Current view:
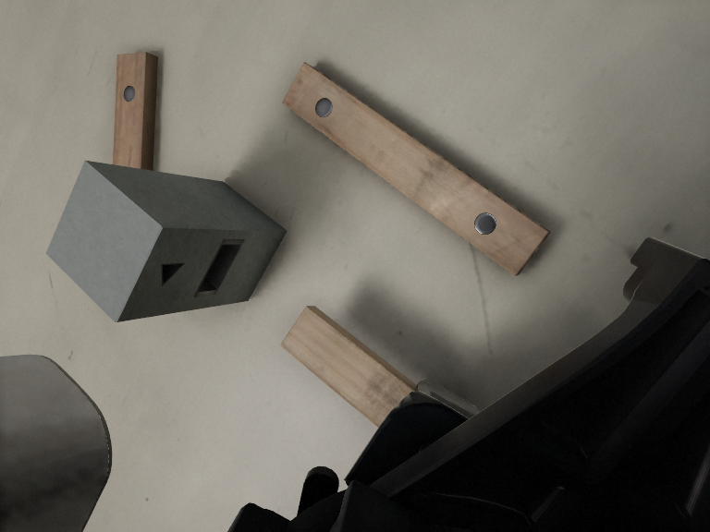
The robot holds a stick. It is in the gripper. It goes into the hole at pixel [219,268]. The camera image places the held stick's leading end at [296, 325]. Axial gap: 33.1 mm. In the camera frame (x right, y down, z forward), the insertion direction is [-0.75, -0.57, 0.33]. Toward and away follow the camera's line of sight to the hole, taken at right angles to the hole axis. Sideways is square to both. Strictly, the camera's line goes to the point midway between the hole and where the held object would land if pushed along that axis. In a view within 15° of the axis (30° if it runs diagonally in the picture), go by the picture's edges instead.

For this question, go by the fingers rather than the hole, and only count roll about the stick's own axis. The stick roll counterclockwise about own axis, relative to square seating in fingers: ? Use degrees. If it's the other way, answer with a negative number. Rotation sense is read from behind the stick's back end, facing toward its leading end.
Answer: -7
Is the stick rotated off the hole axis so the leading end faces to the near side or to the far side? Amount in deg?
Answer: 0 deg
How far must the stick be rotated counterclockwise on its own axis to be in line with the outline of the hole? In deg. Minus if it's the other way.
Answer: +8
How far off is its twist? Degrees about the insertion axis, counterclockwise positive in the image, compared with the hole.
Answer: -8
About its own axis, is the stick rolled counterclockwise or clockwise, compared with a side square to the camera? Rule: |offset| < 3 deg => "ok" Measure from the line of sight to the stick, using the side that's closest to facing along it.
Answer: counterclockwise
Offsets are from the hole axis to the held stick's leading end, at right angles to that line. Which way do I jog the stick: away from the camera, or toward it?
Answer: toward
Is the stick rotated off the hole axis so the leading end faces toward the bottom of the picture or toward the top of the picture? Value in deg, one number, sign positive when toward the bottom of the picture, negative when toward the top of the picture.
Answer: +1
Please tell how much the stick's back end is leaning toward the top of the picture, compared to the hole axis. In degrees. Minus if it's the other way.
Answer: +1
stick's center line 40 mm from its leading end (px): [384, 396]
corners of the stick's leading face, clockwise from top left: [305, 304], [314, 305], [288, 344], [279, 345]
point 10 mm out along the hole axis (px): [238, 284]
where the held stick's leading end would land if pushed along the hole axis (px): [233, 272]
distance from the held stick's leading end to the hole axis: 10.1 mm
